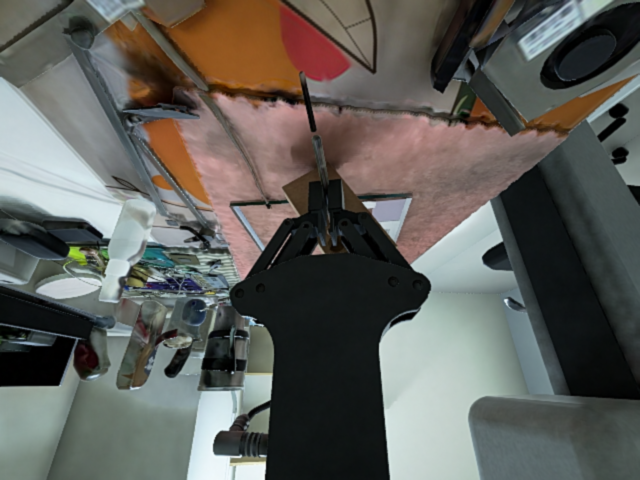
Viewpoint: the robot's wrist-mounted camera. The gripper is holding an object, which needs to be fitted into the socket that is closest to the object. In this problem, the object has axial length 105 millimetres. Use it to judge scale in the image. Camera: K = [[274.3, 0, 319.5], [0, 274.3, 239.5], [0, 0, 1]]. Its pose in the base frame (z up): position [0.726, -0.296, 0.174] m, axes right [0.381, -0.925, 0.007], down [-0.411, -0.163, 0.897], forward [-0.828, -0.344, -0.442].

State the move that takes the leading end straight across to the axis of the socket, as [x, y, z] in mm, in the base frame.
[0.1, -0.1, 2.6]

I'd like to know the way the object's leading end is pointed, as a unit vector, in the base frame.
[-0.84, -0.52, 0.16]

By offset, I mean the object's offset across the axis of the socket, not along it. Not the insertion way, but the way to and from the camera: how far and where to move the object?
3 mm closer to the camera

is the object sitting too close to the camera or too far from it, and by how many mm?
too far from the camera, 3 mm

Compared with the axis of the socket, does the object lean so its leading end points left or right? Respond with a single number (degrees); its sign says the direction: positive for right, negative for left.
0

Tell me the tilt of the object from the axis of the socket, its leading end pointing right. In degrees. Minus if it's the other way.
0

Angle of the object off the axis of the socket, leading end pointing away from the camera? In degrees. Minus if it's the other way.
-9

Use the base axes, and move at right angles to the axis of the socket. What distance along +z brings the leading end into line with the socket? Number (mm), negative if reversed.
3

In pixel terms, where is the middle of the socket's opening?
[336, 243]

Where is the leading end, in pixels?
[334, 232]

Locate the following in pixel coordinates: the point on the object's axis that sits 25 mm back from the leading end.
[329, 208]

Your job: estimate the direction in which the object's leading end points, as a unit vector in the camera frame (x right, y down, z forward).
[0.16, 0.57, 0.80]

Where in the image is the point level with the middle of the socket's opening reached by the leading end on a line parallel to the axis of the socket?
[335, 240]
